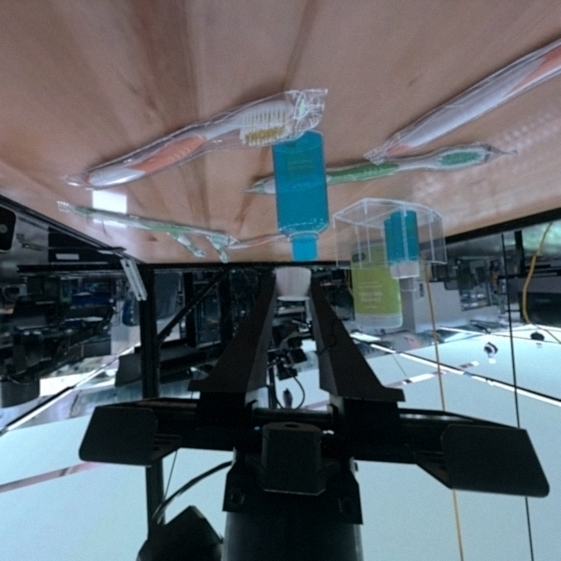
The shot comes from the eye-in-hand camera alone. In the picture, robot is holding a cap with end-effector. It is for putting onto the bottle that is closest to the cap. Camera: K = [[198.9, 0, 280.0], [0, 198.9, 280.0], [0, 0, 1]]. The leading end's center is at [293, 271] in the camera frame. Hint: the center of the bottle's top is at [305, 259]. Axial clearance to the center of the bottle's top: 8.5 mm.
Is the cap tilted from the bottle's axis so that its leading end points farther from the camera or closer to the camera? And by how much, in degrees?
Farther, 10°
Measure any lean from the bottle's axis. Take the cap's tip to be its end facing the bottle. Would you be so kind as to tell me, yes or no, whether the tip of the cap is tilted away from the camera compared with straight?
Yes
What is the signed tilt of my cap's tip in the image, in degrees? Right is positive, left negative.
3°
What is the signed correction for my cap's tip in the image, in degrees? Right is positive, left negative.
-3°
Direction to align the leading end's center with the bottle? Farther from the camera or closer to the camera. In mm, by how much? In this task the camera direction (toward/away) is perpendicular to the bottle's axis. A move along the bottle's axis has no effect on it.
Can't tell exactly from this view: probably between 3.0 mm closer and 16.0 mm farther. I'd look again from closer, or from another side.
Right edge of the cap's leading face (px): [310, 271]
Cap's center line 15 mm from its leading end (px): [293, 293]
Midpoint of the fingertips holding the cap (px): [293, 278]
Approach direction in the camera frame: [-0.06, -1.00, 0.06]
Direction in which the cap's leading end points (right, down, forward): [0.01, -0.98, 0.22]
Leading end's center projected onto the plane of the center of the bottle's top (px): [292, 259]
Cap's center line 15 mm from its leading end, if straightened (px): [294, 293]
